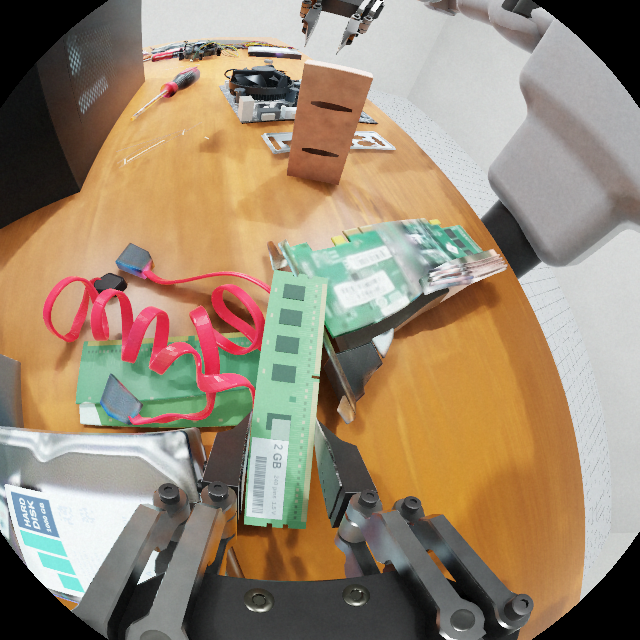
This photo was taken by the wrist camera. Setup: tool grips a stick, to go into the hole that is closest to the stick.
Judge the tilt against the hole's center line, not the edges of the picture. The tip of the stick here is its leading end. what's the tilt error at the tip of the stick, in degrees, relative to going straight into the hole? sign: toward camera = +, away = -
+5°
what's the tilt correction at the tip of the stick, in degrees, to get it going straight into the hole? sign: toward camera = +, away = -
-5°
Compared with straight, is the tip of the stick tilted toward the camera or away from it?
The tip is tilted 5° toward the camera.
